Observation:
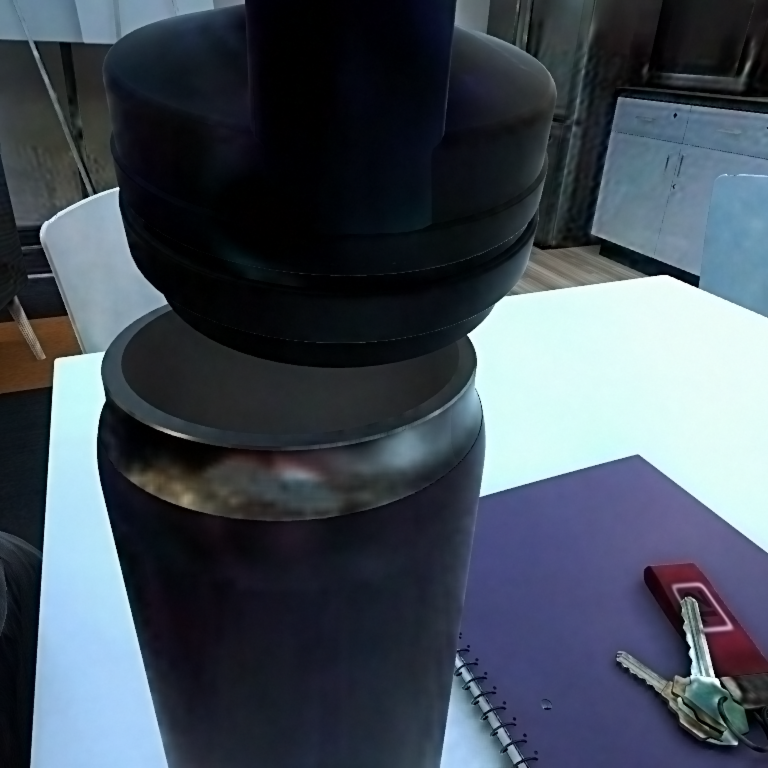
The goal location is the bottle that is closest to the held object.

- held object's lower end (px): (334, 258)
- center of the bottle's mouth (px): (295, 343)
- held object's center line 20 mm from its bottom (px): (335, 163)
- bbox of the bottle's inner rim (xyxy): [121, 285, 458, 435]
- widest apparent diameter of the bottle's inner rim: 338 px
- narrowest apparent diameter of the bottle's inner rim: 149 px
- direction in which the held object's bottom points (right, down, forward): [-0.07, 0.74, 0.67]
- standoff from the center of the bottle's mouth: 18 mm
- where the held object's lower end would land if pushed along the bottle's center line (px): (334, 335)
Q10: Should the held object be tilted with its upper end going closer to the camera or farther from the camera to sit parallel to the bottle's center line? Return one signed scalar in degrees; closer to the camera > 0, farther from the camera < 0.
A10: -13
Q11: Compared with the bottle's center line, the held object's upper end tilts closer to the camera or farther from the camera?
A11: closer
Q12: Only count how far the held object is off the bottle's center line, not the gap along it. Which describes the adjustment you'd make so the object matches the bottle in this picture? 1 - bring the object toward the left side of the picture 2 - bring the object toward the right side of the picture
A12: 1
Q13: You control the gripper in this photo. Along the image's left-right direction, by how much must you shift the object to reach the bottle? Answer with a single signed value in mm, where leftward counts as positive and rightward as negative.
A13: +8 mm
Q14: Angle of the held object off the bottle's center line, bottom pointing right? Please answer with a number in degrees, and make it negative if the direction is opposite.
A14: 0
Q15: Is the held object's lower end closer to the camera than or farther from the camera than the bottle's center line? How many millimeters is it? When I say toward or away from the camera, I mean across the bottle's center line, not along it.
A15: 3 mm farther
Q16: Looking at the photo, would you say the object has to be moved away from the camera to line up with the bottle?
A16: No
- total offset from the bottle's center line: 9 mm
